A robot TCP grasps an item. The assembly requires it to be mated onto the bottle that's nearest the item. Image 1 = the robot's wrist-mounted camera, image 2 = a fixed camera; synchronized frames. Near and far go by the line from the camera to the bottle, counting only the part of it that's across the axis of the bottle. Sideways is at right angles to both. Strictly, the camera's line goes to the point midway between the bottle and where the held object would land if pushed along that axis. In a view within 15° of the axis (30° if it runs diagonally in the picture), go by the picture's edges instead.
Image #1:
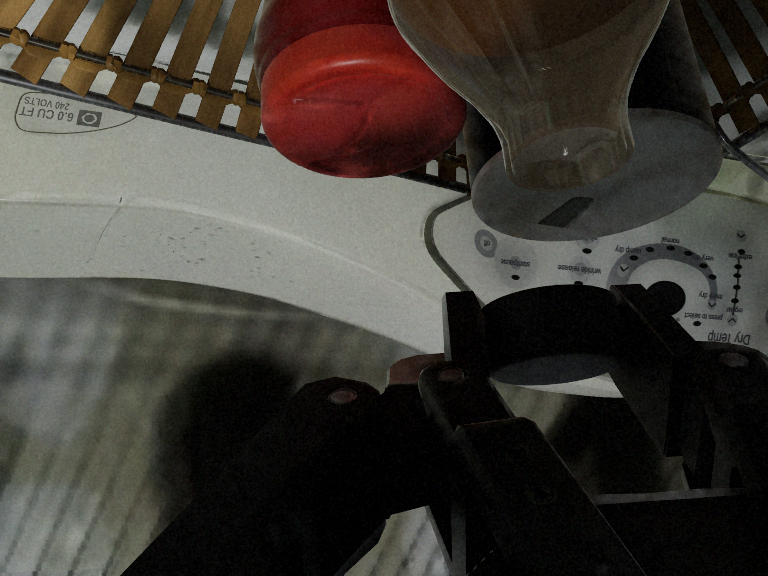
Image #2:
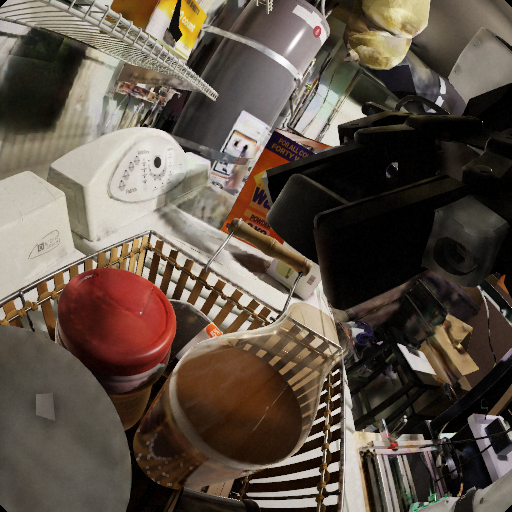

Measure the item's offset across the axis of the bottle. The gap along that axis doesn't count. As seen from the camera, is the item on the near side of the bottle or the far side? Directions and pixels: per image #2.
near

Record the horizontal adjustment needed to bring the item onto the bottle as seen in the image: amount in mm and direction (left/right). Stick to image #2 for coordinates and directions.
17 mm right

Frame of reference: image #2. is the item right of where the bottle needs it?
no

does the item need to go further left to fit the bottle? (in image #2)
no
